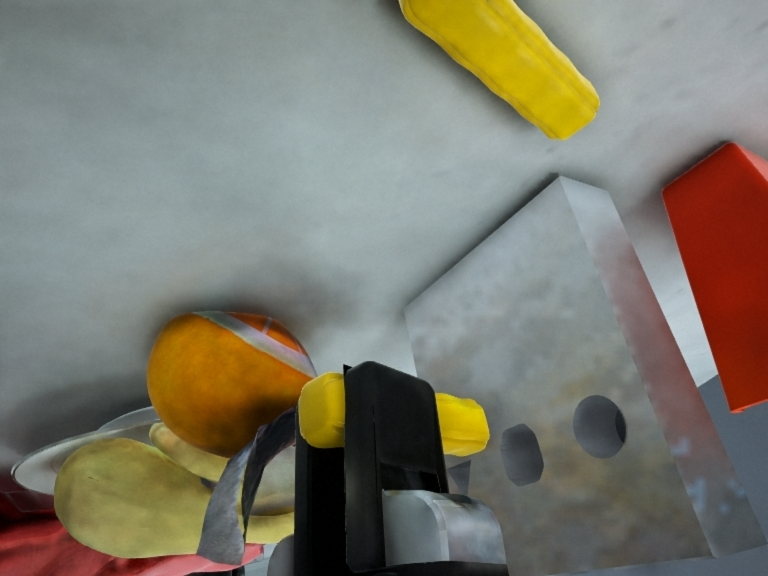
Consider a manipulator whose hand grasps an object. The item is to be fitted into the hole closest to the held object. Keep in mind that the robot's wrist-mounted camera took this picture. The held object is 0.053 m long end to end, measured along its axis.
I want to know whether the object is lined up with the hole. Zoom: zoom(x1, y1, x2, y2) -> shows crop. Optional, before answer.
zoom(360, 270, 590, 500)
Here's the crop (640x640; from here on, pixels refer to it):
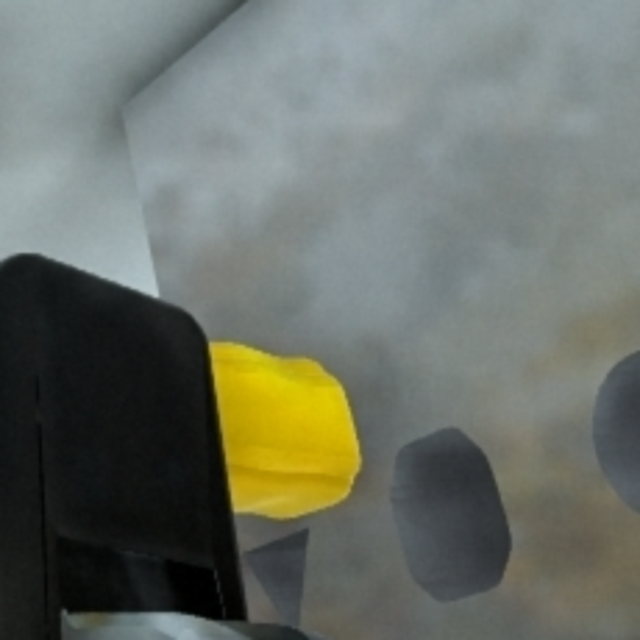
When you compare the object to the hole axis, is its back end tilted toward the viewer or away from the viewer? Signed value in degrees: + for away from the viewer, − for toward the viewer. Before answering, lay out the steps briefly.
If it were straight, the object would be seen about 49° from end-on
It's seen about 35° from end-on
Its back end leans 49 - 35 = 14° toward the viewer, so its leading end points away from the viewer
Answer: -14
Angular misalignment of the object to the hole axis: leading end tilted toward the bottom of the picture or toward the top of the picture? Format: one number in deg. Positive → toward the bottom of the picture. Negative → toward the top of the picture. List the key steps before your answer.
Leading end at x=309, y=440
10 mm back along its center line: x=244, y=431
If it were straight, that would be at x=224, y=442
The difference has a component of 9.4 px toward the top of the picture
At about 11.49 px/mm, that's 9.4 / 11.49 = 0.8 mm
Its back end leans asin(0.8 / 10) = 5° that way, so its leading end points toward the bottom of the picture
Answer: 5
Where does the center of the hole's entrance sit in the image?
x=446, y=514
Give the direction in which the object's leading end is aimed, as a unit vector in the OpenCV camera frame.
[0.69, 0.26, 0.68]
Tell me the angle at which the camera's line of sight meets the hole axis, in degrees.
45
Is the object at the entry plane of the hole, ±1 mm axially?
No
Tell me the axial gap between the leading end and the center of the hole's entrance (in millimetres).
17.5
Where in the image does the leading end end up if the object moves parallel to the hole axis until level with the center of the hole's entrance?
x=443, y=436
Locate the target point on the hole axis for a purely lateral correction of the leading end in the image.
x=311, y=522
